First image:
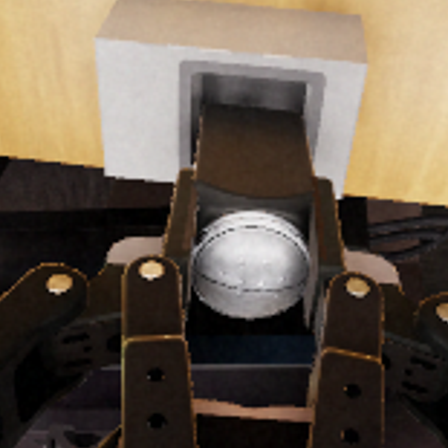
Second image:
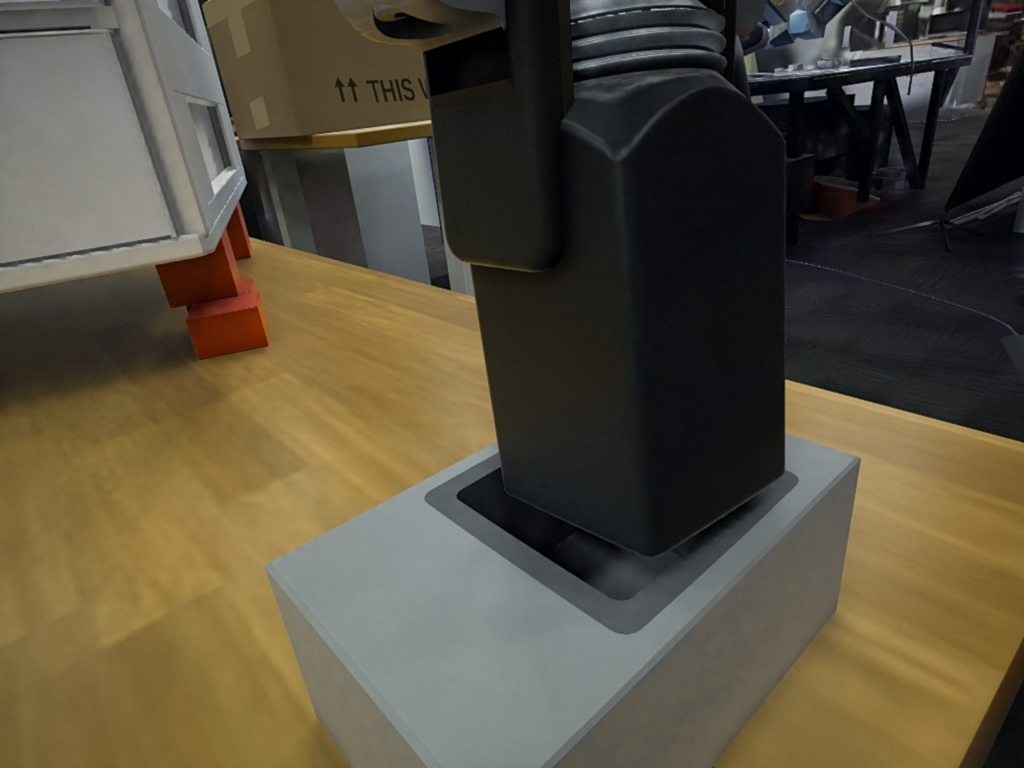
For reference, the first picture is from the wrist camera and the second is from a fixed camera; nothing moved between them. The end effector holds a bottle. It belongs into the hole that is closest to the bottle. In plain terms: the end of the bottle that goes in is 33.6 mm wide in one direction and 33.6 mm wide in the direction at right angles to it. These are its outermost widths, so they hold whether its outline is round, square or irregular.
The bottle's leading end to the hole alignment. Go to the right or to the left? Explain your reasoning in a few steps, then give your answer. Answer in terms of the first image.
Leading end at (247, 150), hole at (247, 127)
Gap along the axis ≈ 3.5 mm
Pushed straight in, it lands at (248, 144)
Its miss has a component of 2.7 px to the right
Scale that way ≈ 2.95 px/mm
Offset = 2.7 / 2.95 = 0.9 mm
Answer: Left
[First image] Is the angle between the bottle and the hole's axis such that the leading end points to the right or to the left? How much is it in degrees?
Left, 4°
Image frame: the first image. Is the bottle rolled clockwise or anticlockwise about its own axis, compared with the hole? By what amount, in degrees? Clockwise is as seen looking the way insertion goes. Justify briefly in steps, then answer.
Across its leading end, its midline runs from (198, 145) to (296, 155)
Matched to the hole, that would run from (198, 147) to (296, 152)
So it's rolled about 3° clockwise
Answer: Clockwise, 3°
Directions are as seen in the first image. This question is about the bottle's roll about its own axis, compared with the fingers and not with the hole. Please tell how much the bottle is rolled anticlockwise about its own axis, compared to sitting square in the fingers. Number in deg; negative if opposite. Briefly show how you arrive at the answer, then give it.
Across its leading end, its midline runs from (198, 145) to (296, 155)
Square in the fingers, that would run from (198, 146) to (296, 153)
So it's rolled about 2° clockwise
Answer: -2
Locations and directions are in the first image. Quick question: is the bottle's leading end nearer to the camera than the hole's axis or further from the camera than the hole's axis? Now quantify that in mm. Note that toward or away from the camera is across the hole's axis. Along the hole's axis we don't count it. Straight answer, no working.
Further, 6.9 mm
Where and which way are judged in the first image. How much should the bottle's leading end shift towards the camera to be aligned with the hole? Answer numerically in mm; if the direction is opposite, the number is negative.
6.9
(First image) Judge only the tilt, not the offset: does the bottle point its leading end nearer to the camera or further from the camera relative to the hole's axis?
Further
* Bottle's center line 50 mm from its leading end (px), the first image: (249, 237)
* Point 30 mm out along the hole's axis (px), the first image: (239, 183)
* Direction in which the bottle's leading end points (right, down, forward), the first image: [0.00, -0.49, 0.87]
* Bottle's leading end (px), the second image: (640, 484)
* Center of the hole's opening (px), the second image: (605, 487)
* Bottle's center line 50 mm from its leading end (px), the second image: (614, 162)
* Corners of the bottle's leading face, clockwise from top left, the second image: (498, 492), (631, 432), (792, 474), (653, 565)
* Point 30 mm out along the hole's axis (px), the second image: (598, 324)
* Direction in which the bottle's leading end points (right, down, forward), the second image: [0.13, 0.95, 0.27]
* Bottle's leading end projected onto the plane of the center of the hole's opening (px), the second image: (640, 501)
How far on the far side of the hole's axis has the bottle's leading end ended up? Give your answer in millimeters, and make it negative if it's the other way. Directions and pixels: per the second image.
-4.0
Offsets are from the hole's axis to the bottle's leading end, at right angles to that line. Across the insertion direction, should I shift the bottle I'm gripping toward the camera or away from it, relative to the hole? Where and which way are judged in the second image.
I should shift it away from the camera.
